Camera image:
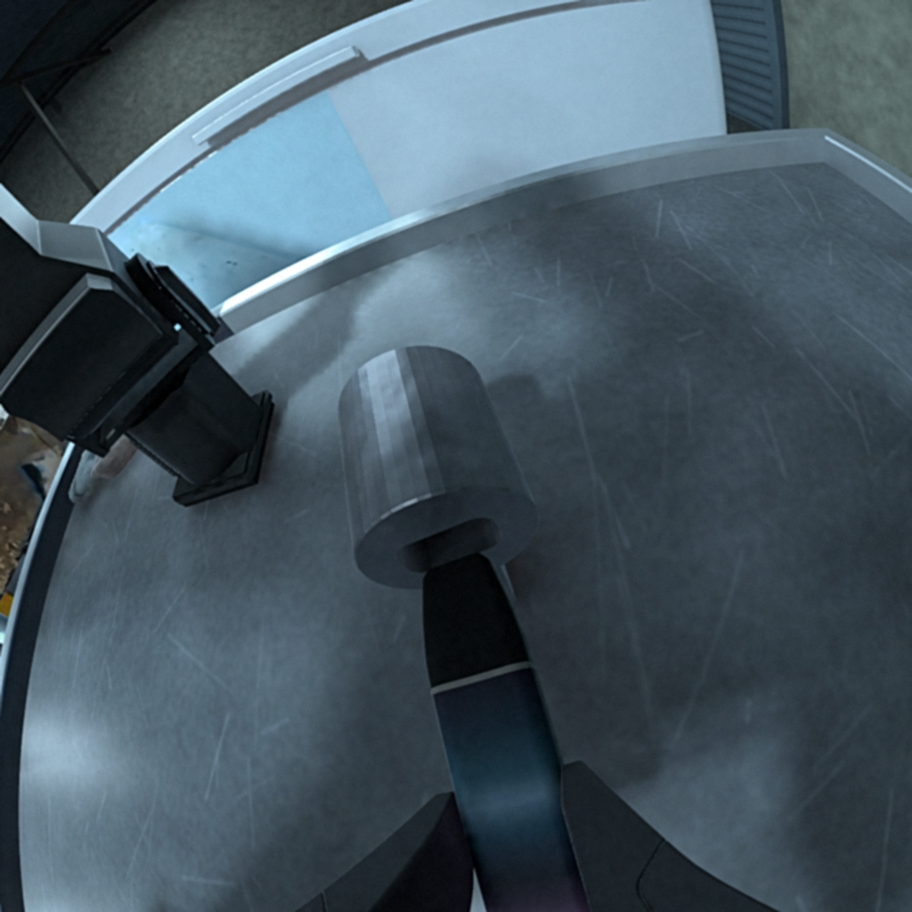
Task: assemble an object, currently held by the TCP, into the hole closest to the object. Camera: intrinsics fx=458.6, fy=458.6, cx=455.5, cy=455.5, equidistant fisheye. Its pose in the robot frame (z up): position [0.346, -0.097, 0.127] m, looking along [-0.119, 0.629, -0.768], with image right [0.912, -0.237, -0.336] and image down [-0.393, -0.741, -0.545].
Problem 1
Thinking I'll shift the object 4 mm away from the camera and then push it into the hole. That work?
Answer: Yes. It's already straight, so go ahead.
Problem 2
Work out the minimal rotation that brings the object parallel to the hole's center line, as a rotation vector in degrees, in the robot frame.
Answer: [-2, 0, 2]
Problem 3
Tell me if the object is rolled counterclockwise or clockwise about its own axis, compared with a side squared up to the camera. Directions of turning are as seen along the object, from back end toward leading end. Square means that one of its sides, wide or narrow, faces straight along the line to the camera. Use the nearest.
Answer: Counterclockwise
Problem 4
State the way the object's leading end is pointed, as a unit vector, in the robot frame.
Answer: [0.03, 1.00, 0.03]
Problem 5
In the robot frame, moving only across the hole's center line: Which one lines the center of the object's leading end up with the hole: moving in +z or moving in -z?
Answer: -z
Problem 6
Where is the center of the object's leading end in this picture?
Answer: (454, 564)
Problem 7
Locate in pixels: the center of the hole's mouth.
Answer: (449, 547)
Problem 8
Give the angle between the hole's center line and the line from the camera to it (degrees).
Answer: 62°
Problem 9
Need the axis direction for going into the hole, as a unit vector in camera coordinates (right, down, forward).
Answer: [-0.24, -0.74, 0.63]
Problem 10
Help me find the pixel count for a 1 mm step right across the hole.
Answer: 4.2
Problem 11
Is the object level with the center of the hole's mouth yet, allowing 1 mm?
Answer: No
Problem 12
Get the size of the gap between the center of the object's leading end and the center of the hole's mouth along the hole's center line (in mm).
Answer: 7 mm
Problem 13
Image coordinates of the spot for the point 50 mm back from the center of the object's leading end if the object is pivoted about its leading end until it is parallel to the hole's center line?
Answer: (518, 785)
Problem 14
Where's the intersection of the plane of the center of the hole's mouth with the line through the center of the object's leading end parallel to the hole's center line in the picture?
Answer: (448, 540)
